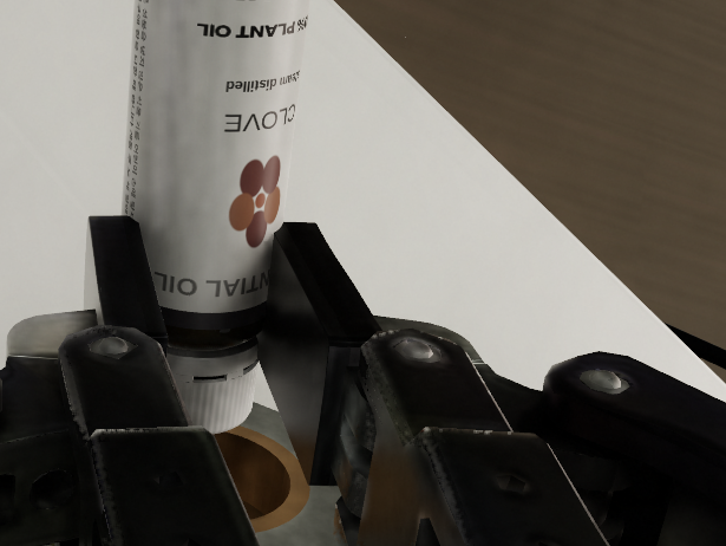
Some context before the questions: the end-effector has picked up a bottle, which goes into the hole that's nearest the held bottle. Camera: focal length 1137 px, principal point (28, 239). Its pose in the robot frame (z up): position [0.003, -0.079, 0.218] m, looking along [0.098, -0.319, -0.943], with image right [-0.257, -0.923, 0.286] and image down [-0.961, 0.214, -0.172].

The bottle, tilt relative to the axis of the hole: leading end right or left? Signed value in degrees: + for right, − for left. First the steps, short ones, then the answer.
Leading end at (184, 401)
50 mm back along its center line: (211, 99)
If it were straight, that would be at (217, 100)
The difference has a component of 6.6 px left
At about 7.08 px/mm, that's 6.6 / 7.08 = 0.9 mm
Its tail end leans asin(0.9 / 50) = 1° that way, so its leading end points right
=> 1

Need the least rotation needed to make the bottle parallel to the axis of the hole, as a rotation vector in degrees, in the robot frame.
[0, -1, -1]

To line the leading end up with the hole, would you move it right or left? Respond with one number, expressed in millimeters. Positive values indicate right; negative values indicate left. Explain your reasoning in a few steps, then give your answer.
Leading end at (184, 401), hole at (210, 472)
Gap along the axis ≈ 7.1 mm
Pushed straight in, it lands at (180, 439)
Its miss has a component of 33.9 px left
Scale that way ≈ 6.37 px/mm
Offset = 33.9 / 6.37 = 5.3 mm
=> 5.3

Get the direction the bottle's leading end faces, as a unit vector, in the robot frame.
[-0.84, 0.09, -0.54]

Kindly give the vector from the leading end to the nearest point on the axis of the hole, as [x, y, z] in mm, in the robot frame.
[-5.3, 0.0, 8.0]

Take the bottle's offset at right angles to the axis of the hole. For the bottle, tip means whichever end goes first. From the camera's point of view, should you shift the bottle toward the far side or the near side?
The near side

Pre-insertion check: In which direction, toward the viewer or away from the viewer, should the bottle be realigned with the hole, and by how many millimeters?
Toward the viewer, 8.0 mm
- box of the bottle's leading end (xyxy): [118, 368, 251, 438]
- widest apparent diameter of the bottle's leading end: 134 px
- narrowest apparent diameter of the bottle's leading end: 68 px
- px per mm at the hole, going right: 6.5
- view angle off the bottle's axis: 59°
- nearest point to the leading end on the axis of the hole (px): (215, 433)
